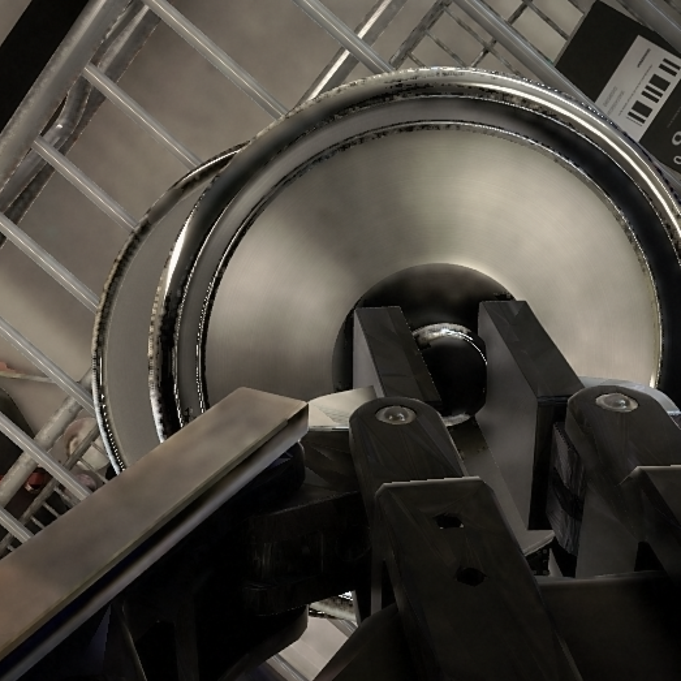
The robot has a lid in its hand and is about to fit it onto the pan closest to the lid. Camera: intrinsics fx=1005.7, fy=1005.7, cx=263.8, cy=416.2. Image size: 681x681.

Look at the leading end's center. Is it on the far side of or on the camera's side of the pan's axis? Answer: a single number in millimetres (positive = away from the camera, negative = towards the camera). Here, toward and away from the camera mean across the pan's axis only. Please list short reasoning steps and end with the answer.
Leading end at (429, 362), pan at (329, 392)
Gap along the axis ≈ 11.0 mm
Pushed straight on, it lands at (433, 348)
Its miss has a component of 78.6 px towards the camera
Scale that way ≈ 5.1 px/mm
Offset = 78.6 / 5.1 = 15.4 mm
=> -15.4

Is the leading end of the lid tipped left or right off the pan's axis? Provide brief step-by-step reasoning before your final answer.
Leading end at (429, 362)
10 mm back along its center line: (441, 374)
If it were straight, that would be at (426, 377)
The difference has a component of 12.6 px right
At about 6.05 px/mm, that's 12.6 / 6.05 = 2.1 mm
Its back end leans asin(2.1 / 10) = 12° that way, so its leading end points left
=> left

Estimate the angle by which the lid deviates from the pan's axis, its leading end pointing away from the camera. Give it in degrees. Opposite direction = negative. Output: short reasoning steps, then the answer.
Leading end at (429, 362)
10 mm back along its center line: (441, 374)
If it were straight, that would be at (426, 377)
The difference has a component of 7.8 px towards the camera
At about 5.84 px/mm, that's 7.8 / 5.84 = 1.3 mm
Its back end leans asin(1.3 / 10) = 7° that way, so its leading end points away from the camera
=> 7

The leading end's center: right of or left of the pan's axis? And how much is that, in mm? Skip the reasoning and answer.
right, 15.1 mm

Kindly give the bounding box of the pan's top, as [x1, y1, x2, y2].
[91, 130, 596, 622]

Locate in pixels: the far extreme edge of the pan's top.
(248, 601)

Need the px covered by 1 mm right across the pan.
5.2

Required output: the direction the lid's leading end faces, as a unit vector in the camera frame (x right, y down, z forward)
[-0.04, -0.24, 0.97]

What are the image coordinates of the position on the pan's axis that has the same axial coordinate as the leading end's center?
(320, 408)
